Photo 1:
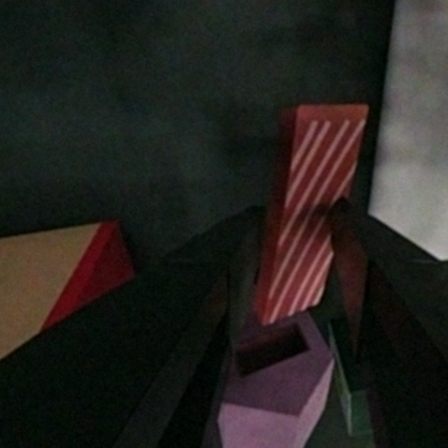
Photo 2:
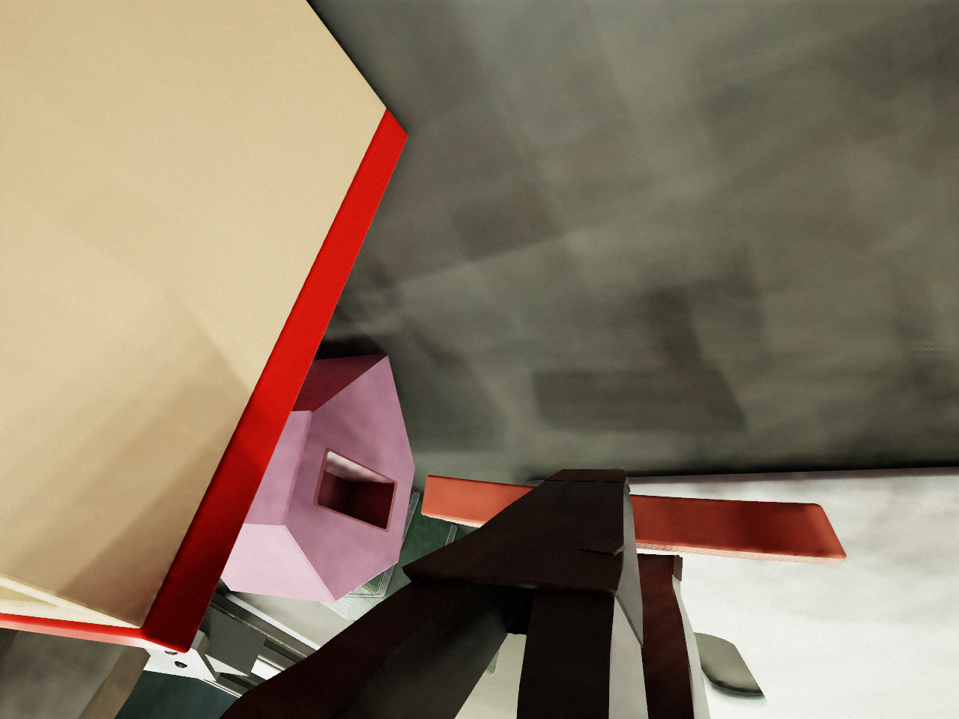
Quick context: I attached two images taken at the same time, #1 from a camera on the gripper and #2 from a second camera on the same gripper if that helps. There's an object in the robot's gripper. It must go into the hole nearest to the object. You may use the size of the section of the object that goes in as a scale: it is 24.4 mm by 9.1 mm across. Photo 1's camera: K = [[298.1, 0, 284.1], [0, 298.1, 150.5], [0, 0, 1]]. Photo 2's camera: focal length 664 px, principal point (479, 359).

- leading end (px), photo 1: (286, 305)
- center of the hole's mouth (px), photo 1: (271, 347)
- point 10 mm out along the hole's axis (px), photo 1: (272, 330)
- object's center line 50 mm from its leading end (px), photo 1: (309, 192)
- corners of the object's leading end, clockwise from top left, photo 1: (252, 307), (306, 286), (319, 303), (262, 327)
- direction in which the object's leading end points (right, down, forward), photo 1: [-0.14, 0.91, 0.40]
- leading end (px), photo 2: (447, 501)
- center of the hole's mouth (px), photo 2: (358, 492)
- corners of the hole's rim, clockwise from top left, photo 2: (328, 450), (395, 482), (386, 530), (316, 503)
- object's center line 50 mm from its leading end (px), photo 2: (672, 523)
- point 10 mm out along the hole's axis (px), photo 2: (393, 493)
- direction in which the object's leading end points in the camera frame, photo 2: [-0.90, 0.01, 0.44]
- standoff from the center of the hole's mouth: 22.1 mm
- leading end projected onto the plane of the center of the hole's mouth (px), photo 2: (369, 499)
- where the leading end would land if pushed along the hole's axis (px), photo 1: (282, 344)
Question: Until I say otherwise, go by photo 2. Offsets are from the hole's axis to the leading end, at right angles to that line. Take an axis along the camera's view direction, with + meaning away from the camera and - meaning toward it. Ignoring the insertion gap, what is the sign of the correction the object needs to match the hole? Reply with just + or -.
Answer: -
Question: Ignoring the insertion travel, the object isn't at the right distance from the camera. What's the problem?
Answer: It's too far from the camera.
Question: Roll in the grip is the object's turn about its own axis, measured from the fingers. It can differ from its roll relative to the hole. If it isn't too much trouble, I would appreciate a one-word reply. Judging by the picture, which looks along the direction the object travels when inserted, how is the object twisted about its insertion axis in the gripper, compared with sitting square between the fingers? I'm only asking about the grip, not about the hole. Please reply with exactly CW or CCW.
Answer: CCW
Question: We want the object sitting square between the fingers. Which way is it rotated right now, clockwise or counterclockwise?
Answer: Right now it's rotated counterclockwise, by 33°.
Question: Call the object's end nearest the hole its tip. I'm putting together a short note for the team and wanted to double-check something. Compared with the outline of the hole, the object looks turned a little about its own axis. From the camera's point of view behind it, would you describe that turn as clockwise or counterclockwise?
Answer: Counterclockwise
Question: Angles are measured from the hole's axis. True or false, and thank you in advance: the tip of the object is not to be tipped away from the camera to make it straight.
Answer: False
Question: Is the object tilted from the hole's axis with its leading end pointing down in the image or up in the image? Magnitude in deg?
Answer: up, 3°
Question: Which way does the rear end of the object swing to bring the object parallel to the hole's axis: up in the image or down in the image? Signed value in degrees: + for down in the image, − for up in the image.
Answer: -3
